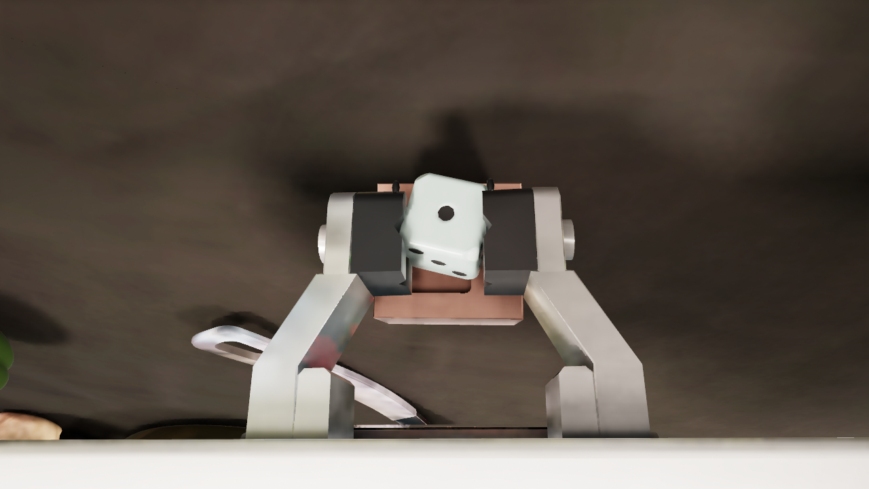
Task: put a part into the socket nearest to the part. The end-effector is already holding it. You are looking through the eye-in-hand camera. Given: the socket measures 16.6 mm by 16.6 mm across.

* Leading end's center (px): (449, 240)
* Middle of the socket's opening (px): (435, 257)
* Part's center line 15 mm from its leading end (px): (446, 214)
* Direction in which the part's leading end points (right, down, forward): [0.07, 0.33, 0.94]
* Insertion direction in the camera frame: [0.06, 0.18, 0.98]
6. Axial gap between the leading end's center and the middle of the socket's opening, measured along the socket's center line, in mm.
Unclear from nearly end-on: probably 1 to 16 mm. A look from the side would help.
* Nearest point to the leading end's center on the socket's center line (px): (432, 249)
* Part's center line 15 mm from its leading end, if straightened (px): (447, 225)
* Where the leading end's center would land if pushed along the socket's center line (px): (451, 249)
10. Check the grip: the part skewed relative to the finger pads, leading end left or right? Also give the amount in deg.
0°
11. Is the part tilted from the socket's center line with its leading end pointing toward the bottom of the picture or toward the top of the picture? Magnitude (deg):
Down, 9°
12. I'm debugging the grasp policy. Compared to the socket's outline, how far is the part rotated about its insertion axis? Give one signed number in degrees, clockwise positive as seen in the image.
14°
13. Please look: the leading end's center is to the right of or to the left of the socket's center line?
Right
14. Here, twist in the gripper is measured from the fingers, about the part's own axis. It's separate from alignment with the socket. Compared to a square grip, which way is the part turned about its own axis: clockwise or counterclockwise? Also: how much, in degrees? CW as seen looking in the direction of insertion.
Clockwise, 15°
